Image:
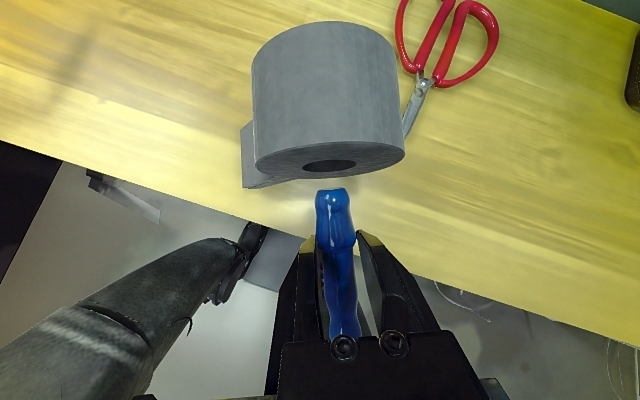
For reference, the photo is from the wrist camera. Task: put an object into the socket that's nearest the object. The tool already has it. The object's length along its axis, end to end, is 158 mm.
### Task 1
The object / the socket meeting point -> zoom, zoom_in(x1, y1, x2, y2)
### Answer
zoom_in(210, 130, 430, 350)
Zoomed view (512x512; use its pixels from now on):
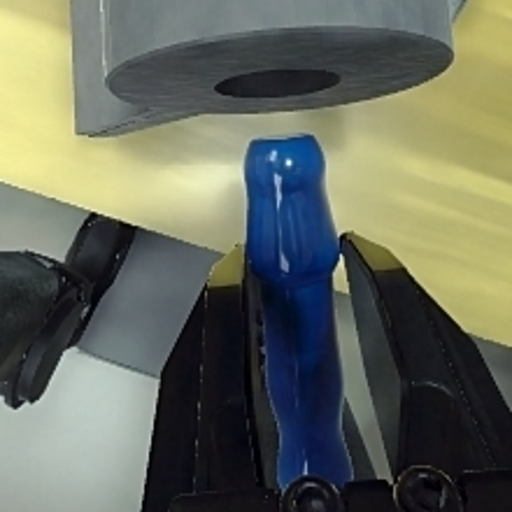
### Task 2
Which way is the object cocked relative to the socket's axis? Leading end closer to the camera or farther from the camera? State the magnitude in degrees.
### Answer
Closer, 12°
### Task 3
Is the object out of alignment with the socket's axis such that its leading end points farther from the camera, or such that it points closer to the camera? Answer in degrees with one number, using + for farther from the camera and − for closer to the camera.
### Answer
-12
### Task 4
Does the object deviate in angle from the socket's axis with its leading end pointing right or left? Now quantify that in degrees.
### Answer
Left, 1°
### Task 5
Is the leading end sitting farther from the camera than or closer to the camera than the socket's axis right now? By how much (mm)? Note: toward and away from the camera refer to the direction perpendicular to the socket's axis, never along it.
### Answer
Can't tell exactly from this view: somewhere between 0 mm and 10 mm farther. A closer look or another angle would help.
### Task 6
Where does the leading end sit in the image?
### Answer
[281, 136]
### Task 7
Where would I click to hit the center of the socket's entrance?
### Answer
[277, 85]
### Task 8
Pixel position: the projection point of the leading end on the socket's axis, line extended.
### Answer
[281, 134]
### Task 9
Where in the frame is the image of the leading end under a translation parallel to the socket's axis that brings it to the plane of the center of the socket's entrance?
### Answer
[278, 89]
